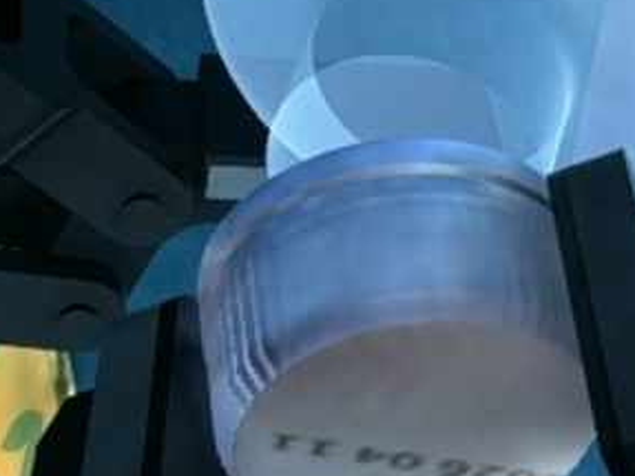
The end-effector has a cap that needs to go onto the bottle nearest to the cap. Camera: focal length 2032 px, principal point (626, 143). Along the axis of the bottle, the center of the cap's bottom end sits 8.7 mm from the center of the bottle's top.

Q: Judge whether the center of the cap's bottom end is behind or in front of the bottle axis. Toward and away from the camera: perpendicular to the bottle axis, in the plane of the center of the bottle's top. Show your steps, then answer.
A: Leading end at (392, 272), bottle at (405, 177)
Gap along the axis ≈ 8.7 mm
Pushed straight on, it lands at (412, 215)
Its miss has a component of 33.6 px away from the viewer
Scale that way ≈ 9.09 px/mm
Offset = 33.6 / 9.09 = 3.7 mm
=> behind
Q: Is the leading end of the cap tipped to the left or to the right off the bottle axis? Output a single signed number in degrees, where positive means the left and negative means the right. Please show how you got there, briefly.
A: Leading end at (392, 272)
10 mm back along its center line: (407, 363)
If it were straight, that would be at (367, 344)
The difference has a component of 44.0 px to the right
At about 12.19 px/mm, that's 44.0 / 12.19 = 3.6 mm
Its rear end leans asin(3.6 / 10) = 21° that way, so its leading end points to the left
=> 21
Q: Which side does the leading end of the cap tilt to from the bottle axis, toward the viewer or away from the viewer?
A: toward
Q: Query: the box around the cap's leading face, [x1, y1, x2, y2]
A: [197, 137, 580, 392]
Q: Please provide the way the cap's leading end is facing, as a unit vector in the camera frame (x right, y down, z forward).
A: [-0.20, -0.71, 0.68]
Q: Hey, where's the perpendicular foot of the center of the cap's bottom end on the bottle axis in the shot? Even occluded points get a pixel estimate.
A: (384, 233)
